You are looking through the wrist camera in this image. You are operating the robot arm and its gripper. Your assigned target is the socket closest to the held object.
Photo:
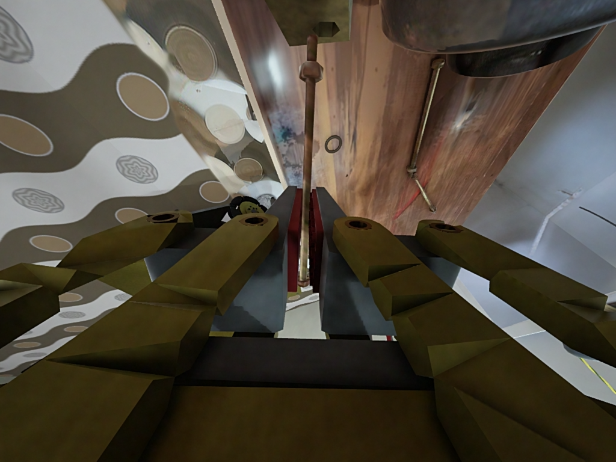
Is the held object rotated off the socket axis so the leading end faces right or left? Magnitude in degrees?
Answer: right, 1°

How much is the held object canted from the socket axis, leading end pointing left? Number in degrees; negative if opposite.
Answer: -1

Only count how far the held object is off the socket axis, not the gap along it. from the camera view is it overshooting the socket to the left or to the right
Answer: to the left

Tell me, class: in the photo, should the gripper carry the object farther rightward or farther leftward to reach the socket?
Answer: It should carry it farther rightward.

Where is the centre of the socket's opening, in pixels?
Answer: [326, 29]

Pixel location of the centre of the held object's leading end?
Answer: [312, 37]

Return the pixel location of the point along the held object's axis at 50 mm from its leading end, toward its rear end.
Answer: [307, 162]

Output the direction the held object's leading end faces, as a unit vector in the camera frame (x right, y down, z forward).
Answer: [0.04, -0.95, -0.32]

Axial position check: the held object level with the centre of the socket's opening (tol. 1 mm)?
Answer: no

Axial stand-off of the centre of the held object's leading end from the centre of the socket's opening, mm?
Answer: 2.7 mm

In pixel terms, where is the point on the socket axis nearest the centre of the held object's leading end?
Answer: [325, 38]

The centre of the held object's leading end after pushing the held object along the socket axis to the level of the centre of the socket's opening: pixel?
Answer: [312, 29]

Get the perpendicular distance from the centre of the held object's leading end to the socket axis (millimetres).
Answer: 5.7 mm
